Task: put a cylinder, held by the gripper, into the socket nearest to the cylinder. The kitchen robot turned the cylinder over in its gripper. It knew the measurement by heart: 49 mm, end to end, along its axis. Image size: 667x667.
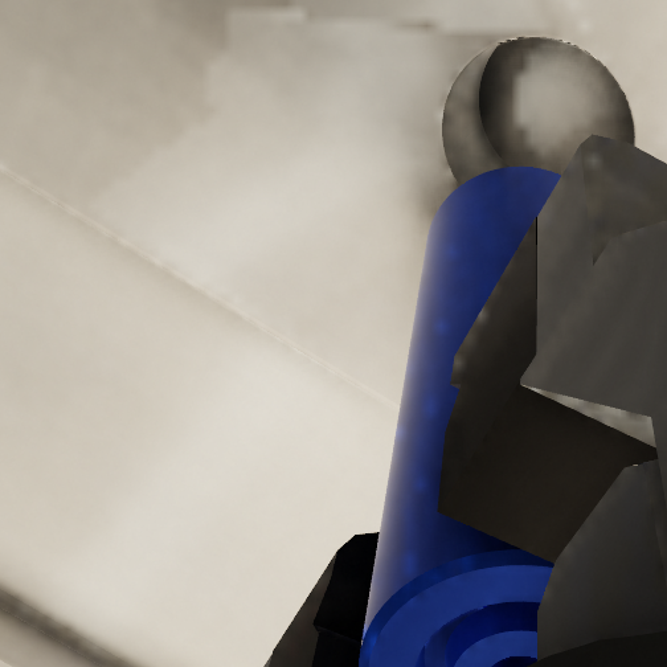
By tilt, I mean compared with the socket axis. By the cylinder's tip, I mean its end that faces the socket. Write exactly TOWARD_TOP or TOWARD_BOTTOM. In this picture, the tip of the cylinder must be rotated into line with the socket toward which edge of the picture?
TOWARD_BOTTOM
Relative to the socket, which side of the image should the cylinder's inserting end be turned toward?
Right
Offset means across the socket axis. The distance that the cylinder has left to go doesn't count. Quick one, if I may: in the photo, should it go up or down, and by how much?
Up, 8.9 mm
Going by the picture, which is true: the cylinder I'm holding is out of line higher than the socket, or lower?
lower
